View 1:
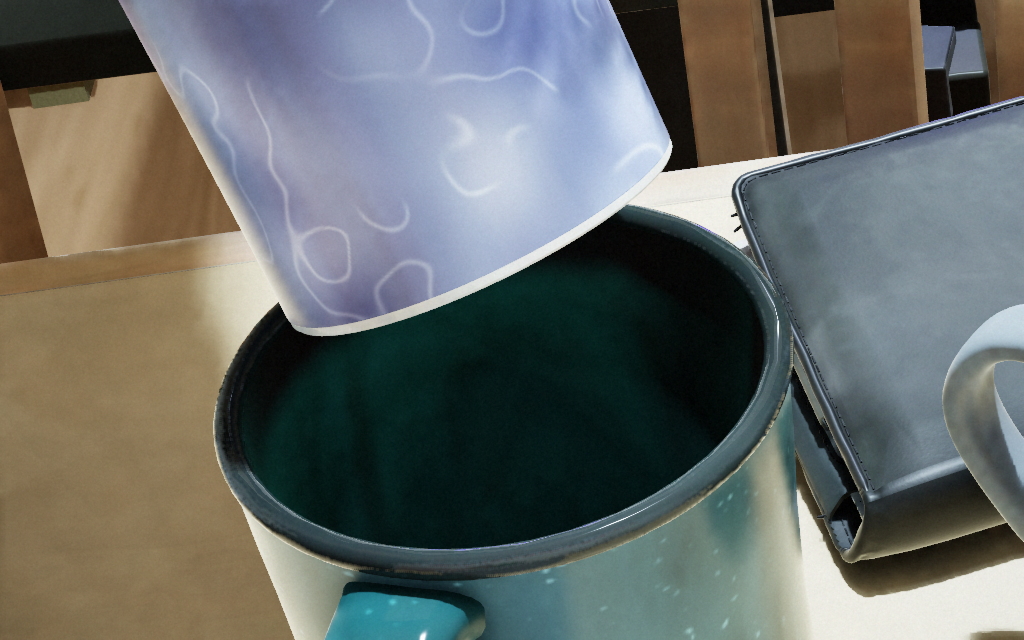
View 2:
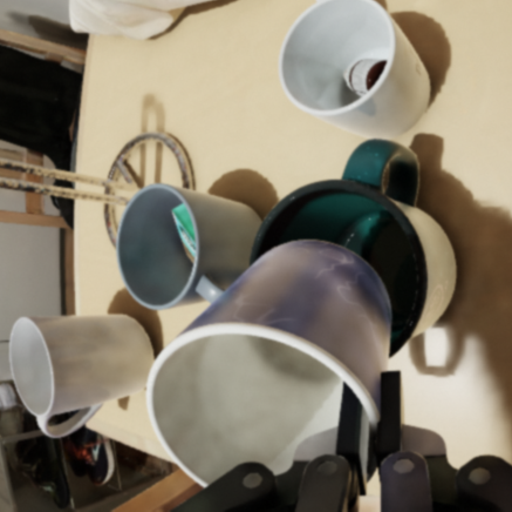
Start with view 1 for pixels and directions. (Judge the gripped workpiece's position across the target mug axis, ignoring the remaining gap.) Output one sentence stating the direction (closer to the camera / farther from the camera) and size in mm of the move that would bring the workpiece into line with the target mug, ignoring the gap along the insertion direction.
Move it 16.3 mm closer to the camera.
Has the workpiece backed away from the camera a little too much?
Yes
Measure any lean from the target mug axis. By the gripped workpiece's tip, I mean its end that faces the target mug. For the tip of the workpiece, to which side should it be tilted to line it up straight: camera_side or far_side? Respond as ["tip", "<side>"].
["tip", "far_side"]
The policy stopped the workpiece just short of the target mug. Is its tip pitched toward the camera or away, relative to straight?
Its tip is pitched toward the camera.
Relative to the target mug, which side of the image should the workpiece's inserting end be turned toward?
Left
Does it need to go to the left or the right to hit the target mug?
left
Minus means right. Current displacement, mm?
-2.5 mm
